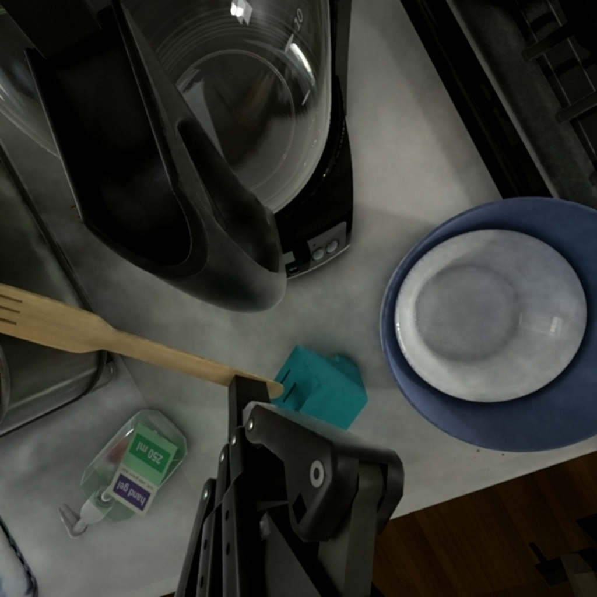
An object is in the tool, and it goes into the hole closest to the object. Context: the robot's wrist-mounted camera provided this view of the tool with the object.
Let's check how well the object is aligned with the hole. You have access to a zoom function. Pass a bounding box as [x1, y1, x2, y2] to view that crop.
[190, 340, 300, 450]
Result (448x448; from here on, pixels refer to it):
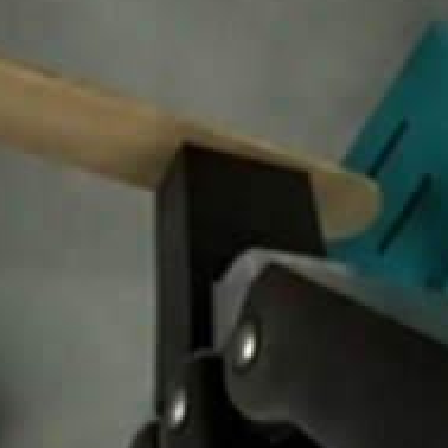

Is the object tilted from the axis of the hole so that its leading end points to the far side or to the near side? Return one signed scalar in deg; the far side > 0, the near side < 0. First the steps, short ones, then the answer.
Leading end at [372, 219]
50 mm back along its center line: [104, 136]
If it were straight, that would be at [100, 139]
The difference has a component of 2.1 px to the near side
At about 1.77 px/mm, that's 2.1 / 1.77 = 1.2 mm
Its rear end leans asin(1.2 / 50) = 1° that way, so its leading end points to the far side
So: 1

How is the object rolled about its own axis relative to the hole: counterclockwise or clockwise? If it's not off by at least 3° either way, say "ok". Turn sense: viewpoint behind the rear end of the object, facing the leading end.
Clockwise
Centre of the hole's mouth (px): [404, 215]
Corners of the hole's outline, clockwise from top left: [427, 171], [432, 181], [380, 259], [376, 248]
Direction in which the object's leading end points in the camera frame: [0.78, 0.43, 0.45]
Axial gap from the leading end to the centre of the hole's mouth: 6.0 mm
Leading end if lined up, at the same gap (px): [376, 207]
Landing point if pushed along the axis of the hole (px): [399, 227]
